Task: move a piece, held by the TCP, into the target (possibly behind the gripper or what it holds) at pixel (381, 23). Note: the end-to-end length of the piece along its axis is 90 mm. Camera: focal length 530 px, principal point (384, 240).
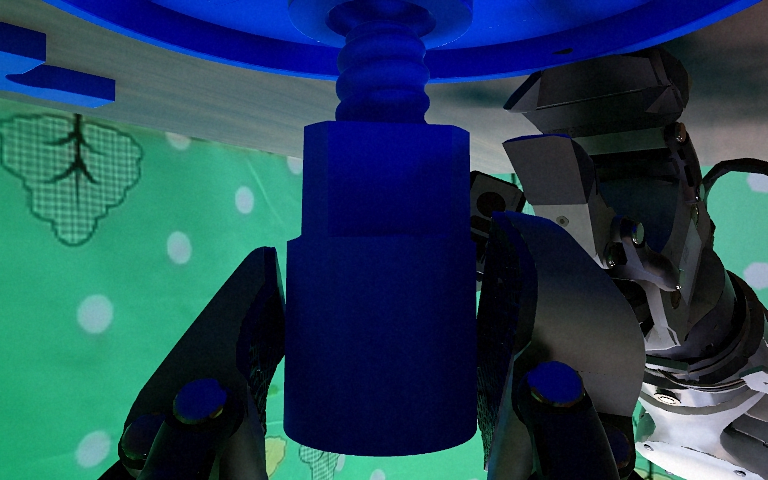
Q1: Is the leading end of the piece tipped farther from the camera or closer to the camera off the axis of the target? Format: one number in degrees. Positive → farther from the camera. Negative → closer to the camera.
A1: 5
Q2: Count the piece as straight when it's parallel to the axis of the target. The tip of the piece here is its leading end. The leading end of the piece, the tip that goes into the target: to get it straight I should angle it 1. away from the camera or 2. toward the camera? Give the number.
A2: 2
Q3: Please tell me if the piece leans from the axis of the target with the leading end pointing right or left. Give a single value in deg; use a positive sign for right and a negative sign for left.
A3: -1
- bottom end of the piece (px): (382, 36)
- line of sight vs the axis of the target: 69°
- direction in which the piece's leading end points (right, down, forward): [0.01, -1.00, 0.07]
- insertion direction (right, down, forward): [0.03, -1.00, -0.01]
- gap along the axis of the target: 3 mm
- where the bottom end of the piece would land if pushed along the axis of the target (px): (383, 22)
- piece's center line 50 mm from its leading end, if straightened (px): (376, 246)
